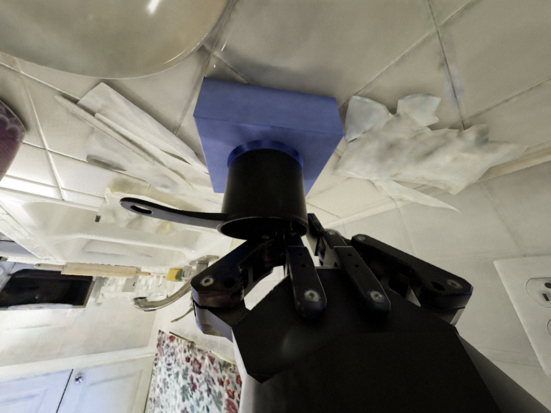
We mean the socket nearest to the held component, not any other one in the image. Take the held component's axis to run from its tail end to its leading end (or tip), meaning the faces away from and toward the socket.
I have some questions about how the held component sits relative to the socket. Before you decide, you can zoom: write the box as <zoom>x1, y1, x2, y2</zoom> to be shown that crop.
<zoom>200, 90, 350, 240</zoom>
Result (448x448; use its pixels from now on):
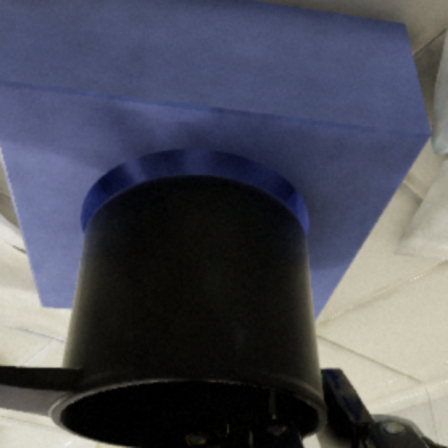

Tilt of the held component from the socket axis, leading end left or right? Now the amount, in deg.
1° left

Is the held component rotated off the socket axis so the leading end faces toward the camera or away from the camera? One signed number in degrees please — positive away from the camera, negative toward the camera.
-3
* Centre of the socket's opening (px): (196, 234)
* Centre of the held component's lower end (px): (196, 241)
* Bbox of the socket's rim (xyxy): [80, 148, 308, 293]
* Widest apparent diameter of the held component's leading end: 210 px
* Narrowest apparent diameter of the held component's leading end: 121 px
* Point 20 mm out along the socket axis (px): (195, 286)
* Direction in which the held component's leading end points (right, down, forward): [-0.02, -0.92, 0.40]
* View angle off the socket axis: 52°
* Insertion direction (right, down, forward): [-0.01, -0.90, 0.44]
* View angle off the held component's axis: 55°
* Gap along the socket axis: 3 mm
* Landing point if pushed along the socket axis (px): (196, 233)
